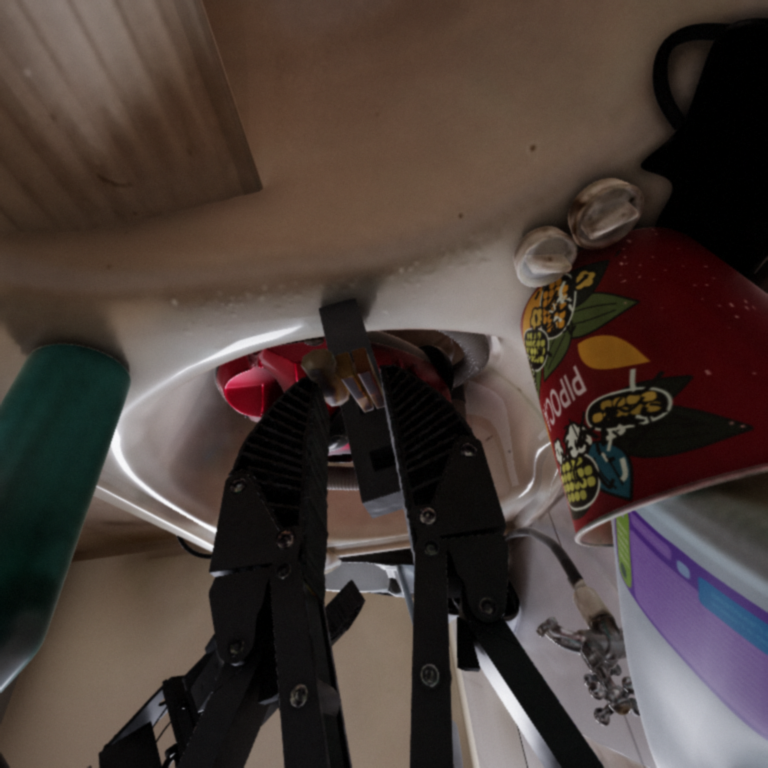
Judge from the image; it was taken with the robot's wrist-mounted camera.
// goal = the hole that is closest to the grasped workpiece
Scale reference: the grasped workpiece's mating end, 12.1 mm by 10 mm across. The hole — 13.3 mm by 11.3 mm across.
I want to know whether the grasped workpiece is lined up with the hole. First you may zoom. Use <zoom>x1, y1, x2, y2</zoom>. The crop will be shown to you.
<zoom>310, 310, 460, 460</zoom>
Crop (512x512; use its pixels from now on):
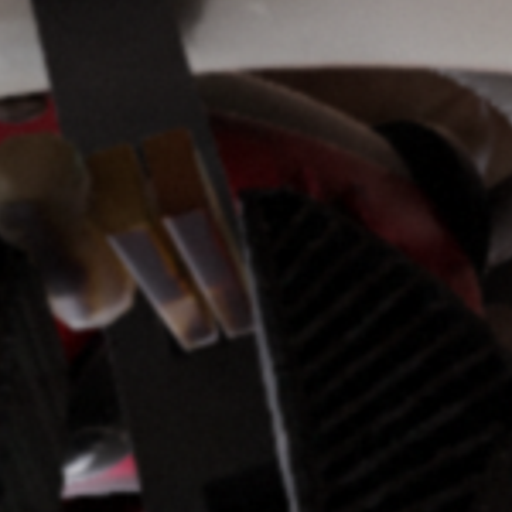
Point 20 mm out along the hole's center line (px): (173, 248)
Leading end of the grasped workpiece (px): (215, 309)
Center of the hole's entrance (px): (199, 318)
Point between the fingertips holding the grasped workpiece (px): (148, 283)
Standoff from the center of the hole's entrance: 16.0 mm
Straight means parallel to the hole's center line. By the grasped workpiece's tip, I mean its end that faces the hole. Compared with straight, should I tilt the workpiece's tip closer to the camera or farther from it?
Closer to the camera.
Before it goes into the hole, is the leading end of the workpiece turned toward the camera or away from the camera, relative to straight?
away
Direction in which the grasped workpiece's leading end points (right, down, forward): [0.11, 0.31, 0.94]
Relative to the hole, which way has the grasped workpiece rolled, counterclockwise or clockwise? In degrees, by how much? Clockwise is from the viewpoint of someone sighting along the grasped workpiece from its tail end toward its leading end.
2 degrees clockwise
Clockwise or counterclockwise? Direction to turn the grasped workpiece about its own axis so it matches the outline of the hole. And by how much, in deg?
2 degrees counterclockwise
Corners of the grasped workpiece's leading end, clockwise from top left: (168, 289), (245, 267), (263, 329), (184, 352)
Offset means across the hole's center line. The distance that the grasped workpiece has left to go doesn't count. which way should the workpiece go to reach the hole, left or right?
left
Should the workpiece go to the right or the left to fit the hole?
It should go to the left.
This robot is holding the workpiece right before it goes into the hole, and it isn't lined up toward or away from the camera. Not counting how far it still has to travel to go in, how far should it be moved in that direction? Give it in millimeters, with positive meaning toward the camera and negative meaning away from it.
-10.4 mm
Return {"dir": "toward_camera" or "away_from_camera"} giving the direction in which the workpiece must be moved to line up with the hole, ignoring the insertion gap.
{"dir": "away_from_camera"}
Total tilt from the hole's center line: 17 degrees
